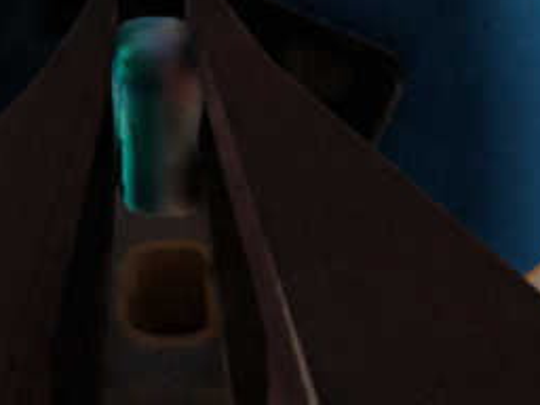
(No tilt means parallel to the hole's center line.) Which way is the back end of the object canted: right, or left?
It's canted right.

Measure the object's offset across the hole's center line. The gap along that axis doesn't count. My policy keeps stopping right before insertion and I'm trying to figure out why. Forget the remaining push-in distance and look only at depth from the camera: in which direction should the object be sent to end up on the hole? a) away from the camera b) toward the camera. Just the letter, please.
a
